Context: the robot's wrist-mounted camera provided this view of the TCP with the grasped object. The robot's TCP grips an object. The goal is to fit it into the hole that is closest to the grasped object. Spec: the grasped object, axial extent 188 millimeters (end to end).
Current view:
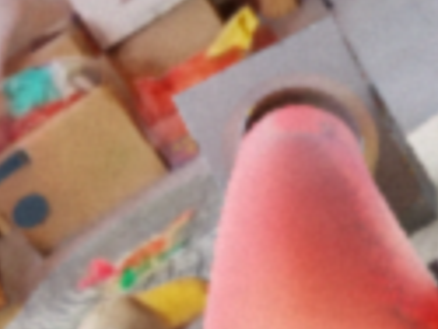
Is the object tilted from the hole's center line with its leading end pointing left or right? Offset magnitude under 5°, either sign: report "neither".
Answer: neither
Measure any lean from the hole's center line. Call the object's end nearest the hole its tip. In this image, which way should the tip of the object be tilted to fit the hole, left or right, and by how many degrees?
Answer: Right, 4 degrees
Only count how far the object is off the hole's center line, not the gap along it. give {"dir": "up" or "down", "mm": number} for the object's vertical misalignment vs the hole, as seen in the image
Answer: {"dir": "down", "mm": 4}
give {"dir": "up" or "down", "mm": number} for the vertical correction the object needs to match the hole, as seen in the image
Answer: {"dir": "up", "mm": 4}
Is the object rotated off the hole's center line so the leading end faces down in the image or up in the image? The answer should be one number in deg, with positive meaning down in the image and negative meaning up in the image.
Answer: -2
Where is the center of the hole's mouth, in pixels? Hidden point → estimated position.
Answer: (299, 149)
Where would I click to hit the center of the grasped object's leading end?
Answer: (299, 166)
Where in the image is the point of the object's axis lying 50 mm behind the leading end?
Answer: (306, 204)
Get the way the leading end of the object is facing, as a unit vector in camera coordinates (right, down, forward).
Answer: [-0.14, -0.10, 0.99]
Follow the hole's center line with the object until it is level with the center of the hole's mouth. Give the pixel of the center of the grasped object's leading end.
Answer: (300, 161)
